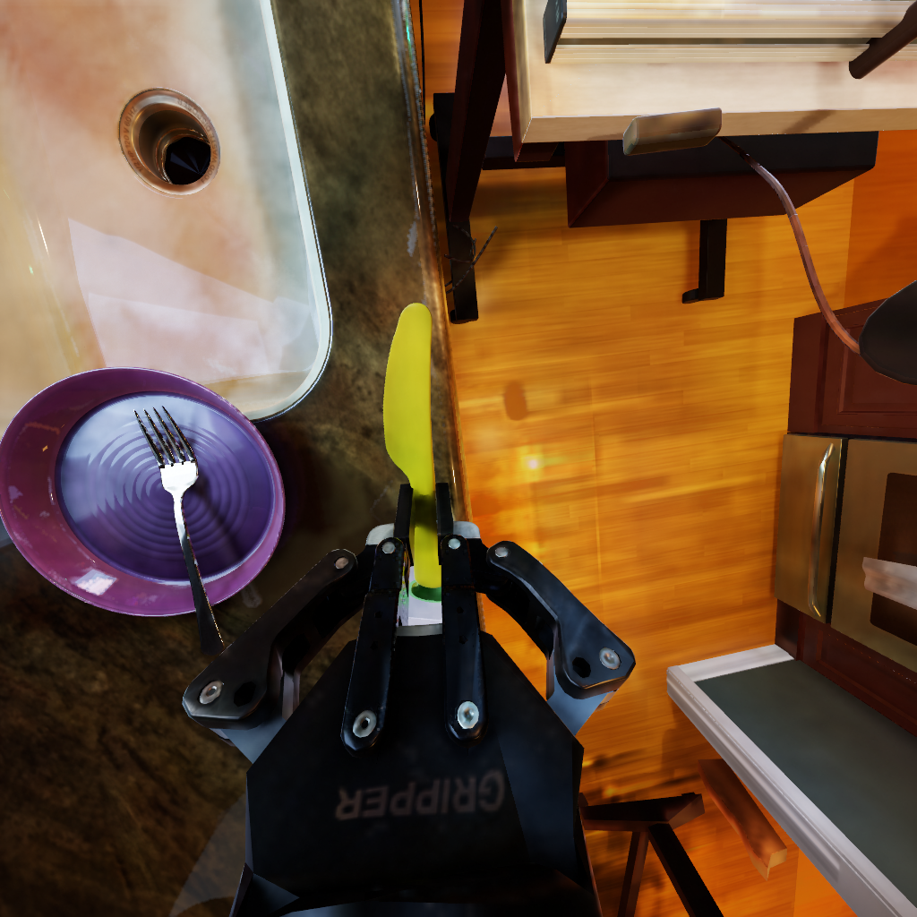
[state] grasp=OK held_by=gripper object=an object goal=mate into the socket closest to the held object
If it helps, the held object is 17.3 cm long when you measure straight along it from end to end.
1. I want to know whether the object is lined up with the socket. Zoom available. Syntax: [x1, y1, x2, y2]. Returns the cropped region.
[360, 490, 520, 650]
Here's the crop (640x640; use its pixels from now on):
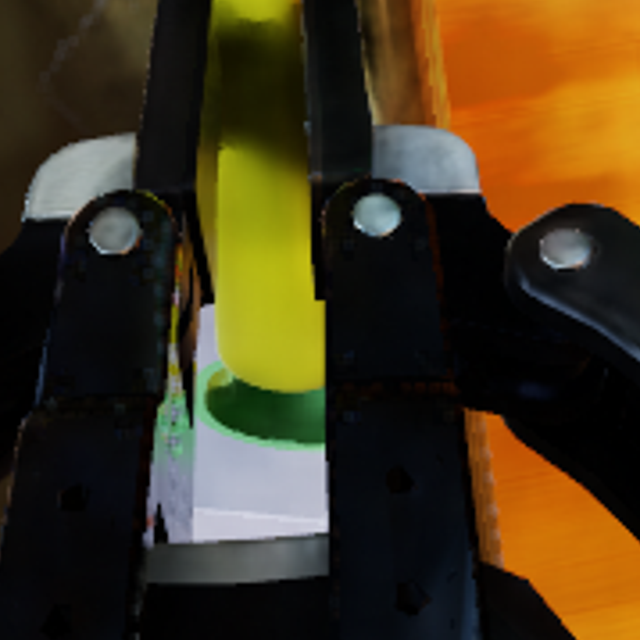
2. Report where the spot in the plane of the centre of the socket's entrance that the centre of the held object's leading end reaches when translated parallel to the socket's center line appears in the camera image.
(290, 384)
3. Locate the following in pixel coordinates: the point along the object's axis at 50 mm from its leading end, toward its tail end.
(273, 178)
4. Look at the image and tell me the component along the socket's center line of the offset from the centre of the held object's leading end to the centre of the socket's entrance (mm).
0.3 mm
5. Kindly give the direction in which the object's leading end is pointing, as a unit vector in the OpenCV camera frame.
[0.00, 0.83, 0.56]
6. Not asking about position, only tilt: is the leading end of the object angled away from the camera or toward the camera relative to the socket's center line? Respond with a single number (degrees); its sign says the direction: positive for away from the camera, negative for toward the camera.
-0.9
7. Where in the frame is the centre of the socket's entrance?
(291, 401)
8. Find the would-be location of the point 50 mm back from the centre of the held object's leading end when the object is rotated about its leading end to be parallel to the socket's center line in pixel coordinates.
(318, 186)
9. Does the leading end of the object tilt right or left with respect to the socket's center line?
right
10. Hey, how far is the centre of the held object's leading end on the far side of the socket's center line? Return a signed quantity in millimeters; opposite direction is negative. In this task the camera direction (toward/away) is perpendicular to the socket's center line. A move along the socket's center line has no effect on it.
+3.1
